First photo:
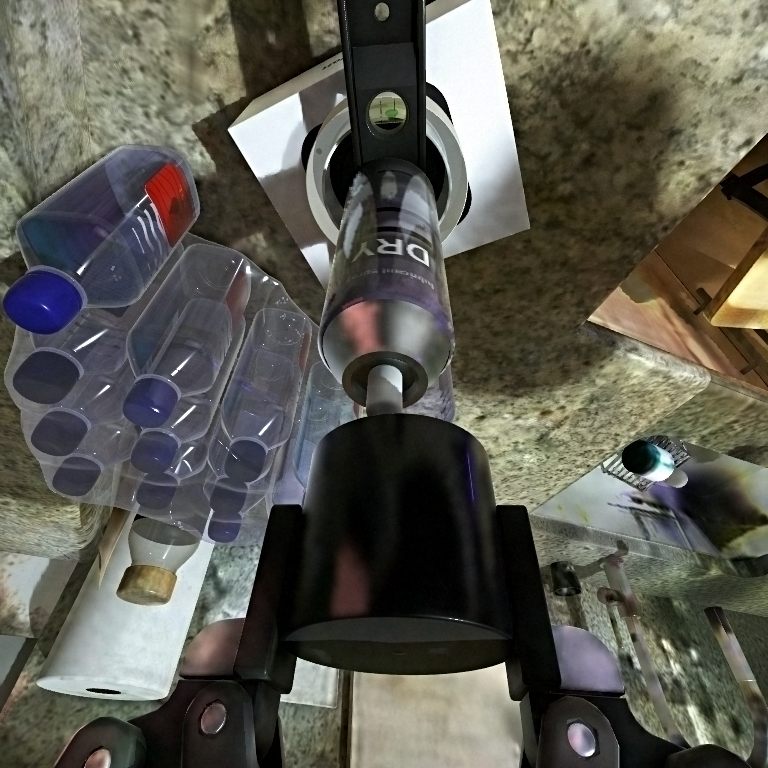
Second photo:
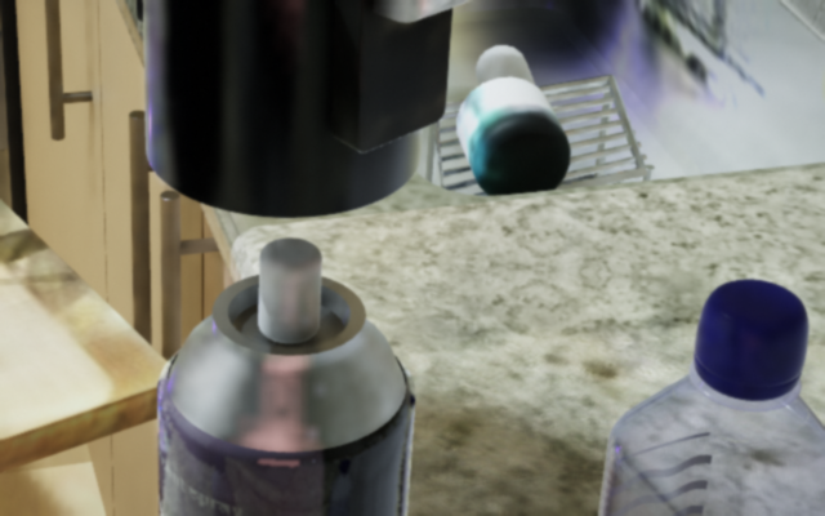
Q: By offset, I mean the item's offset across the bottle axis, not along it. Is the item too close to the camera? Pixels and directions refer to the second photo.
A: No.
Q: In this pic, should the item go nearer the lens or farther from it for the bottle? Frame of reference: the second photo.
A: Nearer
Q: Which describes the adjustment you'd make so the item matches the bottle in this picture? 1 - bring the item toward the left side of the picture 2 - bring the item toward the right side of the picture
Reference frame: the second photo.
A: 2
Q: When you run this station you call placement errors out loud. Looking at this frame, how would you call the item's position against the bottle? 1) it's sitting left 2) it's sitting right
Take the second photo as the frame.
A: 1
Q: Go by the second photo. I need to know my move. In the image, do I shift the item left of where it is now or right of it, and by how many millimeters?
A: Right of it, 2 mm
